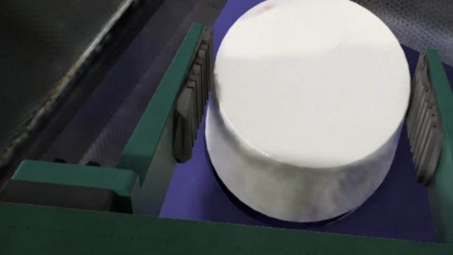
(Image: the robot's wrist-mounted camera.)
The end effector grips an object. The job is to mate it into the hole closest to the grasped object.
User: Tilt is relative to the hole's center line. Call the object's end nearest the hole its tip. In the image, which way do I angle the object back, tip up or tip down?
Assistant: Tip up
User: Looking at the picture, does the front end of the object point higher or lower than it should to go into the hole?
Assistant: lower
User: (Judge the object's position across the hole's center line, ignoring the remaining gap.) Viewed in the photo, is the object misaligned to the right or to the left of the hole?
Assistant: Right
